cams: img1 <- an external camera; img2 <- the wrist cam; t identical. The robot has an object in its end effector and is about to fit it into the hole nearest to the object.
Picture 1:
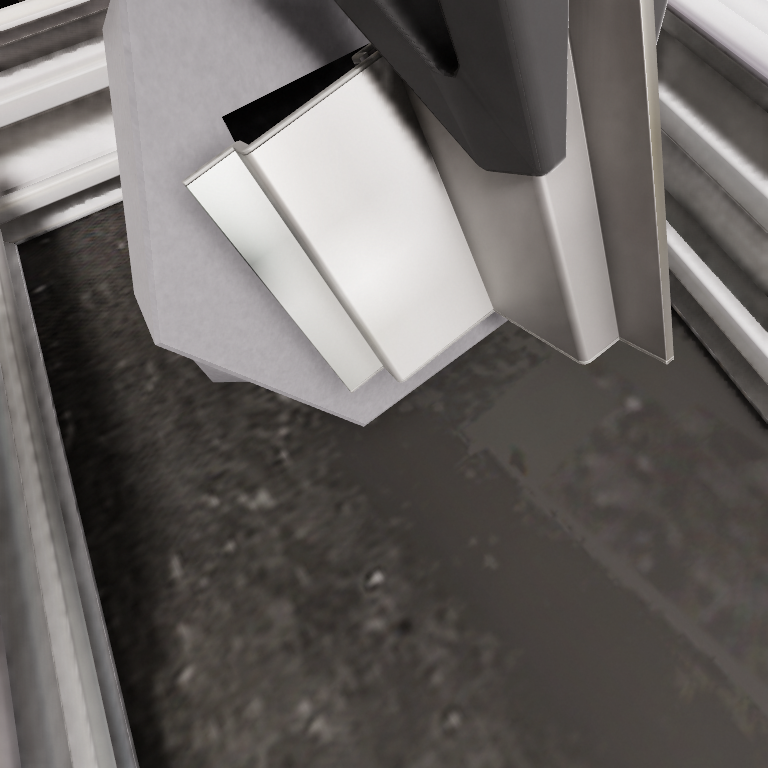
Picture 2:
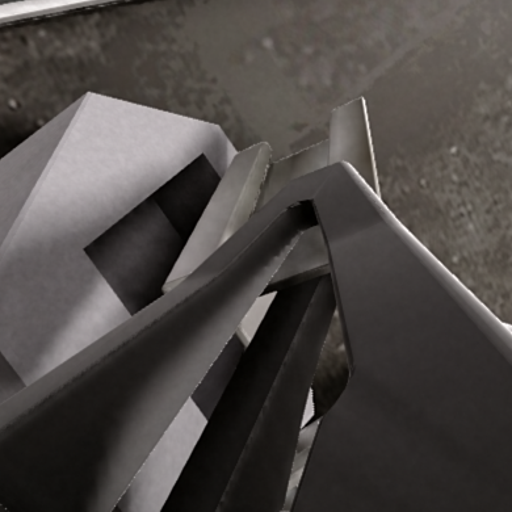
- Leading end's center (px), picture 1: (373, 236)
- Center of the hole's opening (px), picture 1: (385, 205)
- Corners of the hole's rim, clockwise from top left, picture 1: (221, 117), (432, 11), (490, 262), (348, 361)
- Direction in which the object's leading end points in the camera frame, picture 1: [-0.43, -0.49, 0.76]
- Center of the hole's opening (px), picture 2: (206, 257)
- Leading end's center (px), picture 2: (249, 270)
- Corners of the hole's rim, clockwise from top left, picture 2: (82, 249), (203, 152), (278, 262), (211, 427)
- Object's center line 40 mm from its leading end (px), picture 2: (378, 222)
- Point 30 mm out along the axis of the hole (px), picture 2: (289, 214)
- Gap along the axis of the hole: 9.0 mm
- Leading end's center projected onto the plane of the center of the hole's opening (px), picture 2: (225, 281)
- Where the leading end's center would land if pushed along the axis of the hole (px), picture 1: (353, 229)
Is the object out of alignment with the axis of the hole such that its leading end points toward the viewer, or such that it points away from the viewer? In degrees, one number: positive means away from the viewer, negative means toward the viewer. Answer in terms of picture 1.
4
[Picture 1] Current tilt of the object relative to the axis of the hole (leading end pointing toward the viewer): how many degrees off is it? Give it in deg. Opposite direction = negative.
-4
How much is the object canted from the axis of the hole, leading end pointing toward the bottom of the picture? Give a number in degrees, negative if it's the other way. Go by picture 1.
-6
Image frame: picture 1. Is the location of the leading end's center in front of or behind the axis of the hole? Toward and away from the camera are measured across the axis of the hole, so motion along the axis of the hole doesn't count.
In front
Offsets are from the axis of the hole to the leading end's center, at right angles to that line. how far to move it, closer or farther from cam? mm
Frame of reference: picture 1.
farther, 6.7 mm
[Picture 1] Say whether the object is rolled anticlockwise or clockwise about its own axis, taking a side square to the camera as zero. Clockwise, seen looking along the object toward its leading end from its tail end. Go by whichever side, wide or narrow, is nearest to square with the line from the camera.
Clockwise
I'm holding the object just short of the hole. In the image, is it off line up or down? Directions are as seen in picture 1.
down
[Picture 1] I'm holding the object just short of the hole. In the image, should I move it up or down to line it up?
up
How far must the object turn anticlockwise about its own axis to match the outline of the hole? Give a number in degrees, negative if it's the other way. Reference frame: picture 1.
-8
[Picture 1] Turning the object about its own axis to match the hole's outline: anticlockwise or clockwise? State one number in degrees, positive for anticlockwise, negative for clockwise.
-8
